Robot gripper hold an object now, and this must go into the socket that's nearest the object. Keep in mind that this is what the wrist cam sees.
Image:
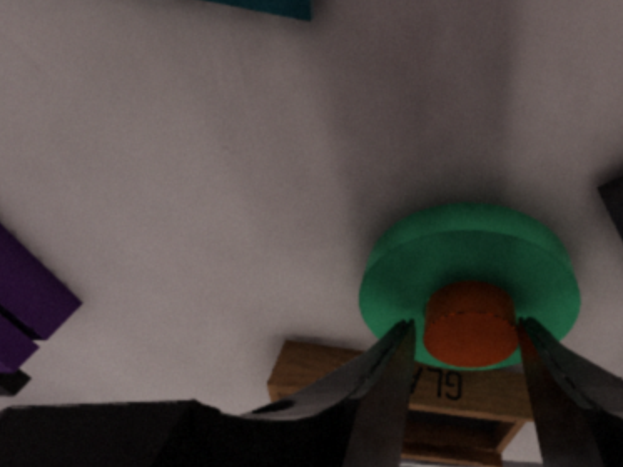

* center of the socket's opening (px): [468, 314]
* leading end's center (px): [470, 310]
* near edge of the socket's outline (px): [467, 283]
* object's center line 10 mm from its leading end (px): [470, 331]
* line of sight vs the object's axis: 51°
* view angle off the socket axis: 53°
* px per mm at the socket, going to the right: 2.4
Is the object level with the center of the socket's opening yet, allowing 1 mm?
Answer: yes
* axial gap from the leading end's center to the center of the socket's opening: 0.7 mm
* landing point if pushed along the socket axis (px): [470, 309]
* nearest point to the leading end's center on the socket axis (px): [468, 315]
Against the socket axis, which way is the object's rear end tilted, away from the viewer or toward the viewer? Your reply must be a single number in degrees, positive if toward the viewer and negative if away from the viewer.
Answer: 1
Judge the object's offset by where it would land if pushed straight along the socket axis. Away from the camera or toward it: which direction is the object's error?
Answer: Toward the camera.
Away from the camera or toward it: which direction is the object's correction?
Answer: Away from the camera.
